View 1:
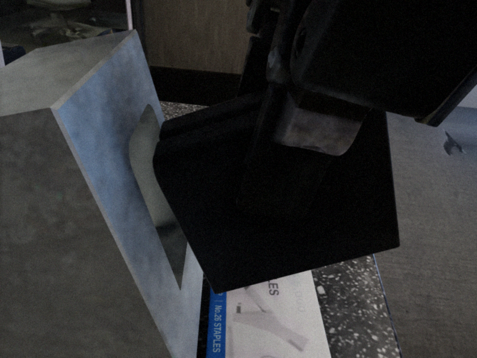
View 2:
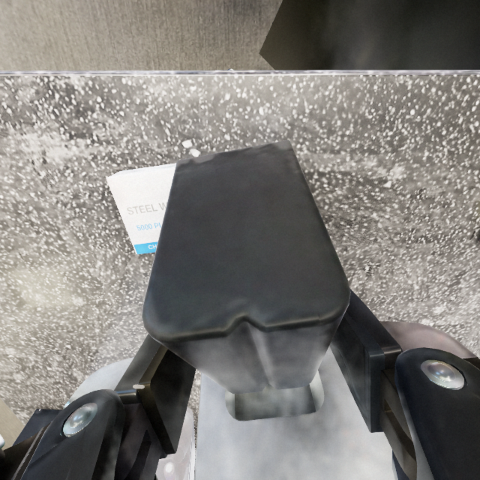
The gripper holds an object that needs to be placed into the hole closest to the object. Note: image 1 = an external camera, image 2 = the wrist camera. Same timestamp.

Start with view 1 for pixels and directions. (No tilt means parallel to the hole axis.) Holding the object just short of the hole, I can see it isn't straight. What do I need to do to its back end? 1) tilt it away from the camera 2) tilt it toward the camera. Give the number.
1

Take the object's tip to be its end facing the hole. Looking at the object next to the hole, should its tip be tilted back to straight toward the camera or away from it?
Its tip should be tilted back toward the camera.

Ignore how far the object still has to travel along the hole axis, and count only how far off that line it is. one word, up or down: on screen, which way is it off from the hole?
down

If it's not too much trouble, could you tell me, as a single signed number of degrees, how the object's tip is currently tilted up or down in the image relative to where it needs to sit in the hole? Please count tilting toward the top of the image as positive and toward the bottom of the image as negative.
-7°

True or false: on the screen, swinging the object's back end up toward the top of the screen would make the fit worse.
True

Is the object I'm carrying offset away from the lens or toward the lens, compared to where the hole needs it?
It's offset away from the lens.

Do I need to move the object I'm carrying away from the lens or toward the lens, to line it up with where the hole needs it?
I need to move it toward the lens.
